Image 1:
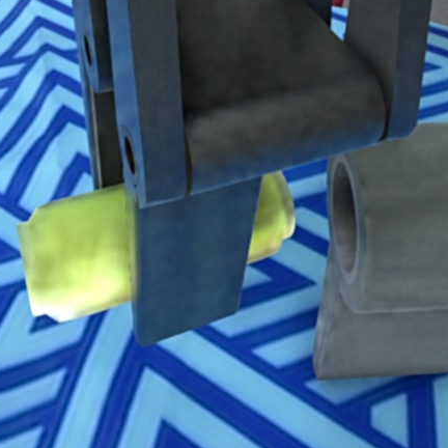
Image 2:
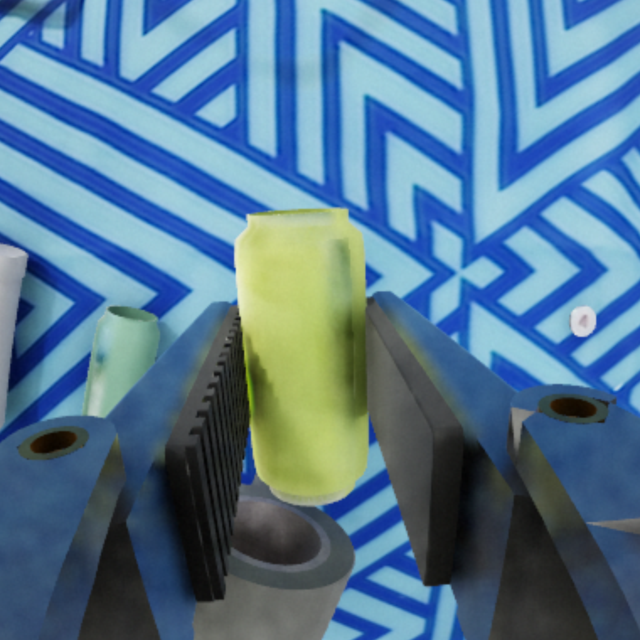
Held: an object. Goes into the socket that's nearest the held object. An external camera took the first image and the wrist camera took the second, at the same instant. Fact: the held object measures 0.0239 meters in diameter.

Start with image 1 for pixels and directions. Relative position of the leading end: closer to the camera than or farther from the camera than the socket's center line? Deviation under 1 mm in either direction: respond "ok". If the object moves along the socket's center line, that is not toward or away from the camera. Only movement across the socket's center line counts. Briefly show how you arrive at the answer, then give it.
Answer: Image 1: leading end at (276, 198), socket at (343, 216)
Image 2: leading end at (312, 482), socket at (268, 530)
Let g be the gap along the axis, d the offset away from image 1's camera, and s the offset downward in image 1
s ≈ -4.7 mm
In image 1 it looks 15.2 mm out along the axis: 0.98 g + 0.2 d = 15.2
In image 2 it looks 5.7 mm across the axis (right is positive): 0.54 d - 0.84 s = 5.7
Solving: g = 14.8 mm, d = 3.2 mm
So: farther

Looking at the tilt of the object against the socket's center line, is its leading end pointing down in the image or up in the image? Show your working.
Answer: Leading end at (276, 198)
50 mm back along its center line: (56, 260)
If it were straight, that would be at (58, 207)
The difference has a component of 51.3 px down in the image
At about 4.8 px/mm, that's 51.3 / 4.8 = 10.7 mm
Its rear end leans asin(10.7 / 50) = 12° that way, so its leading end points up in the image
So: up

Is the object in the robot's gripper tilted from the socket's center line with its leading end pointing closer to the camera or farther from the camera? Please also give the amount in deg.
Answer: farther, 16 degrees
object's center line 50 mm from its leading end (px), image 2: (299, 243)
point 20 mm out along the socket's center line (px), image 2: (293, 453)
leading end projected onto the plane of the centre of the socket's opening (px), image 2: (293, 537)
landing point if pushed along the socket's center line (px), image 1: (339, 195)

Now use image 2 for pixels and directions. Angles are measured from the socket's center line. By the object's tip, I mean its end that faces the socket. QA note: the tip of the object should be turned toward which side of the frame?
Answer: Left

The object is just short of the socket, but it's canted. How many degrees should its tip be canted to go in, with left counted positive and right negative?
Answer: +19°
